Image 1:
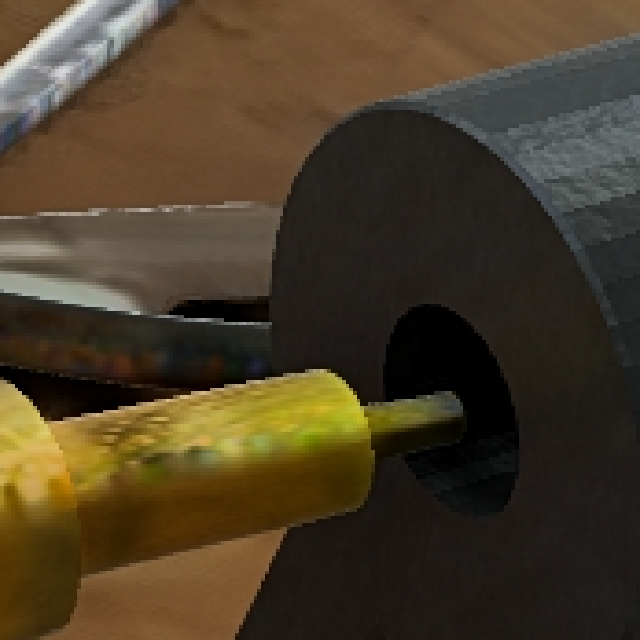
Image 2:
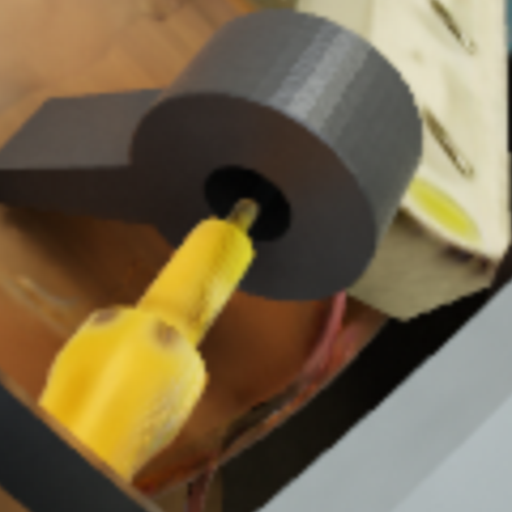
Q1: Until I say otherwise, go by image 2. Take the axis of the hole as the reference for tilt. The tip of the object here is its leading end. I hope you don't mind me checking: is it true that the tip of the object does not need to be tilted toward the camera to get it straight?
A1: No
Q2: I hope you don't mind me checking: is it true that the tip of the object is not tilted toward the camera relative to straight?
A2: Yes
